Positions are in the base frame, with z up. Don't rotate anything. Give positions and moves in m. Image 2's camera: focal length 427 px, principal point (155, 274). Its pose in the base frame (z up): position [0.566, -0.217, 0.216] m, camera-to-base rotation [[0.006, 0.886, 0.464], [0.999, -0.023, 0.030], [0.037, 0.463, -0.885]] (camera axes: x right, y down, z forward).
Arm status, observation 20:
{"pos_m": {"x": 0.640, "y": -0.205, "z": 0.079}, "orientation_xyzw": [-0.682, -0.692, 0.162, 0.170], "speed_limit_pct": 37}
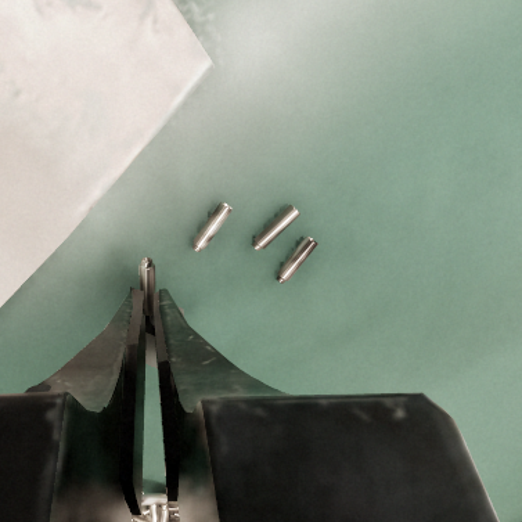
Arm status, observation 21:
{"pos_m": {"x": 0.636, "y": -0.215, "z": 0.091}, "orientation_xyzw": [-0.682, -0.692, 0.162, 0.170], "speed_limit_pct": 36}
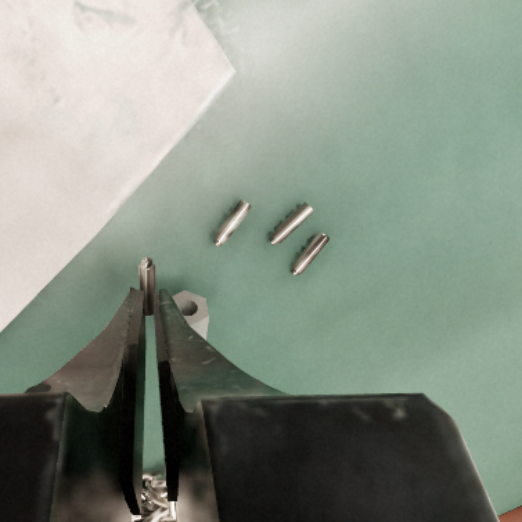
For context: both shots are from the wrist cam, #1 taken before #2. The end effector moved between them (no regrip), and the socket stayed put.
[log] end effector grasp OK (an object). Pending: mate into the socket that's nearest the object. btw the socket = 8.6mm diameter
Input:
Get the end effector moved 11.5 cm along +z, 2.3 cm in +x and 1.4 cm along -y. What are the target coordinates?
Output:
{"x": 0.659, "y": -0.229, "z": 0.206}

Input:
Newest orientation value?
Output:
[-0.682, -0.692, 0.162, 0.170]
